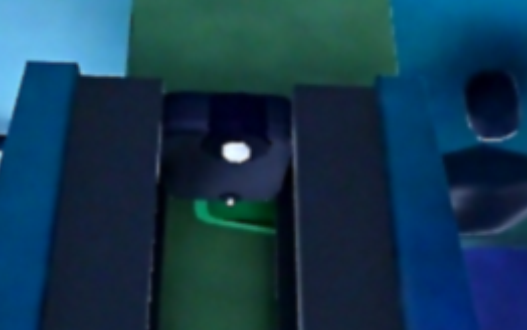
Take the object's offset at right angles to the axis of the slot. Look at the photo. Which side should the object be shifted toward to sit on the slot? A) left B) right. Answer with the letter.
B
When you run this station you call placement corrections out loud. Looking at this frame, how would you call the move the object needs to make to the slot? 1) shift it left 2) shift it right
2
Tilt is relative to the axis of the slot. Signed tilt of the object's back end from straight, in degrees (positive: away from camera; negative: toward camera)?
-5°
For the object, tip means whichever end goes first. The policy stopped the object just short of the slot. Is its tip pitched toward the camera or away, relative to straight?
Its tip is pitched away from the camera.
